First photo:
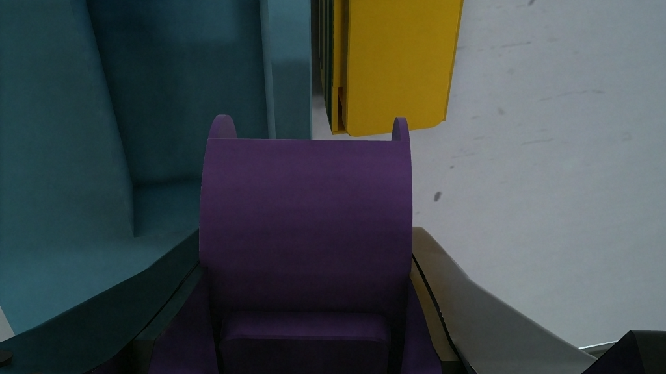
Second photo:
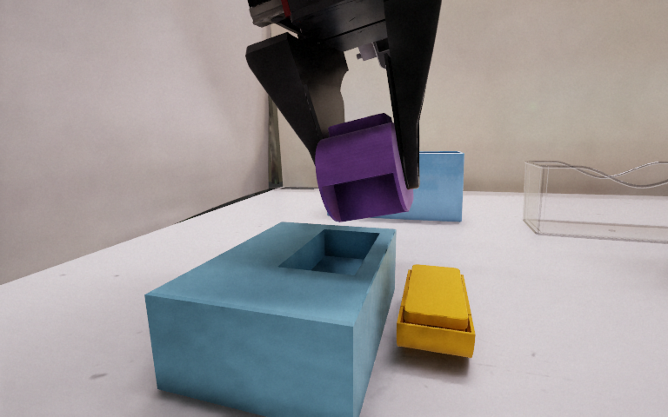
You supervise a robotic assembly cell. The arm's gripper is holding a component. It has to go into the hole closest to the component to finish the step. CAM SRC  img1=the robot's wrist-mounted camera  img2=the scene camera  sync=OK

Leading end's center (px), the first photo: [315, 198]
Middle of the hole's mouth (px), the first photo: [191, 123]
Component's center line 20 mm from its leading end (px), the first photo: [311, 275]
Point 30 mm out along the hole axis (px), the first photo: [201, 225]
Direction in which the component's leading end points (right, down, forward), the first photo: [0.02, -0.70, 0.72]
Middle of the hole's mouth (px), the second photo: [336, 247]
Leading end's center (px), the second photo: [378, 210]
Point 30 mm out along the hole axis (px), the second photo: [335, 191]
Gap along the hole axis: 22.2 mm
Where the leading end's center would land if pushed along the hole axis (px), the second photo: [377, 254]
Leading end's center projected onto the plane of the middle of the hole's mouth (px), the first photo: [297, 128]

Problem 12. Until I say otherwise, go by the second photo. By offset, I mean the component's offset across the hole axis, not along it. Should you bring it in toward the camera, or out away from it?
Out away from it

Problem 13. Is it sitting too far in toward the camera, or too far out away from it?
Too far in toward the camera

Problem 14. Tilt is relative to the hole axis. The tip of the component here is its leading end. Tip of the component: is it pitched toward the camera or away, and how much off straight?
Toward, 4°

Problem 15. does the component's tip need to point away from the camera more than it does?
yes

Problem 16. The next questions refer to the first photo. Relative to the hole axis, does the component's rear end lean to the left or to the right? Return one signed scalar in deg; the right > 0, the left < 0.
-12

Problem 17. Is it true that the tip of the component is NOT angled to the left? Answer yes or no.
yes

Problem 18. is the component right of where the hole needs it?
yes

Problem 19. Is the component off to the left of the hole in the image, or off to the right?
It's off to the right.

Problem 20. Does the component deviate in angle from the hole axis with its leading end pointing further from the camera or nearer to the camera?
Further

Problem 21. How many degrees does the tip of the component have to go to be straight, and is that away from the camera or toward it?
2°, toward the camera
